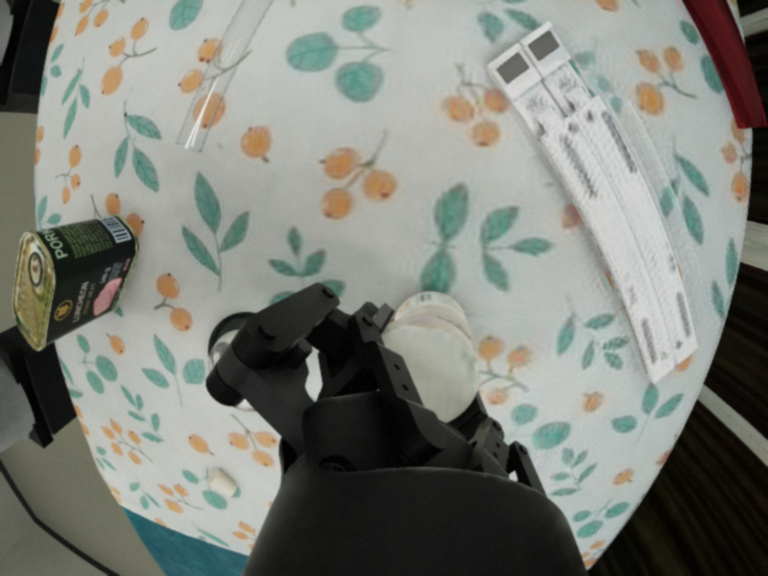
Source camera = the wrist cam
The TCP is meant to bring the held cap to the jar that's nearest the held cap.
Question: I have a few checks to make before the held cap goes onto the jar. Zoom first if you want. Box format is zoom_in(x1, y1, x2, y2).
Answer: zoom_in(280, 220, 490, 430)
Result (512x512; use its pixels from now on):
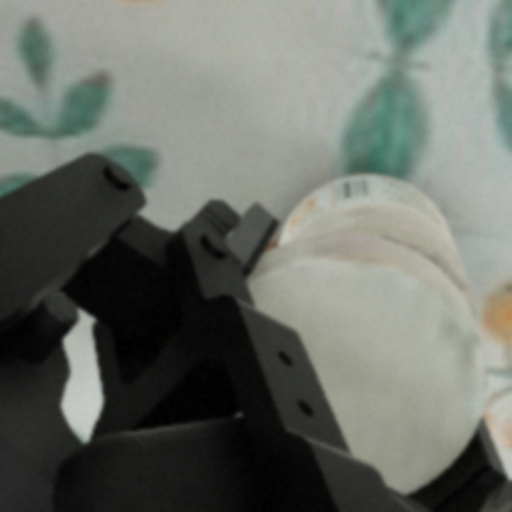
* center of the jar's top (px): [374, 335]
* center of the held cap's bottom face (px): [340, 363]
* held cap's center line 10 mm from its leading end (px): [340, 389]
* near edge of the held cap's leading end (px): [329, 232]
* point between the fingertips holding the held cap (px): [332, 326]
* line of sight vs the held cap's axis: 29.4 deg
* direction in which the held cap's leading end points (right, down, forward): [0.09, -0.28, 0.96]
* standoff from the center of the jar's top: 27.2 mm
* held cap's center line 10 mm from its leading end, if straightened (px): [340, 389]
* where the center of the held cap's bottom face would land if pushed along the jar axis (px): [338, 304]
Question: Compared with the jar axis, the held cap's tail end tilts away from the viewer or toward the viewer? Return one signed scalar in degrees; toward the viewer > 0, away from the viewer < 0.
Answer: -0.3
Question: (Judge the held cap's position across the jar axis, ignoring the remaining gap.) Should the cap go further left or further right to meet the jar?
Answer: right
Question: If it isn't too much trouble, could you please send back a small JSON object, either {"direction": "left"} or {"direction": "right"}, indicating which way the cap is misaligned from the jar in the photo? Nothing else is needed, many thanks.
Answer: {"direction": "left"}
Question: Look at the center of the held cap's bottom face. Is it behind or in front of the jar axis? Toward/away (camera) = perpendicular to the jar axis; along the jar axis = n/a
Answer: in front
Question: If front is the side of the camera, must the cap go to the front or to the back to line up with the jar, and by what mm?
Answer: To the back, 8.5 mm.
